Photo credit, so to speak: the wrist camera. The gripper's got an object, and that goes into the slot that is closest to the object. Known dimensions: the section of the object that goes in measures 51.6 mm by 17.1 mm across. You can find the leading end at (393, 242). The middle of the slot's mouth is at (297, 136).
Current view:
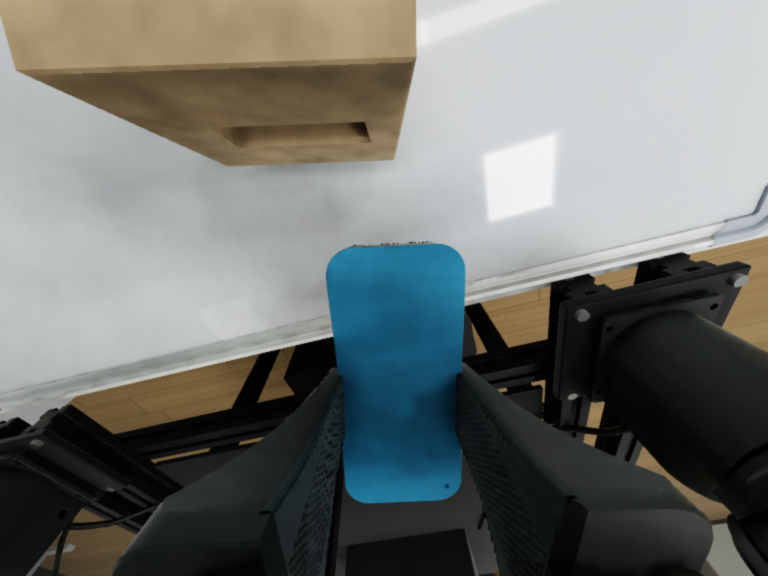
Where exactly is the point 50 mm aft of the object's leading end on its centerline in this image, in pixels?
(397, 365)
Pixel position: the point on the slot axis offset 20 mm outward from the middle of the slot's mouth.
(303, 191)
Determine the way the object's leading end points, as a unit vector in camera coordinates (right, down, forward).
[-0.04, -0.98, -0.21]
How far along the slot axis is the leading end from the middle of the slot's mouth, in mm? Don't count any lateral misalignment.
41.0 mm
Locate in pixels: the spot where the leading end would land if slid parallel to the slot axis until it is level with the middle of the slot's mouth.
(389, 120)
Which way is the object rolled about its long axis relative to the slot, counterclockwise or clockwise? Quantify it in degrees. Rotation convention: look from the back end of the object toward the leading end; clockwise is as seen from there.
counterclockwise, 1°
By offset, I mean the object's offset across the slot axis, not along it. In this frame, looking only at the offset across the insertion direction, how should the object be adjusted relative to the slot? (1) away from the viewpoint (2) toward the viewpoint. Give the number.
1
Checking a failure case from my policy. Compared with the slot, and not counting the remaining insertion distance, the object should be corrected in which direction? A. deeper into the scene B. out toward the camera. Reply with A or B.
A
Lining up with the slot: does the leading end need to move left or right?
left
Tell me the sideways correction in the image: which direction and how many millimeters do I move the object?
Left, 32.9 mm
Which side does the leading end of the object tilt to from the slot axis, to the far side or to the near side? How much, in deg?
near side, 1°
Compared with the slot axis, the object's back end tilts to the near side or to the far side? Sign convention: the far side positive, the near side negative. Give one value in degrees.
1
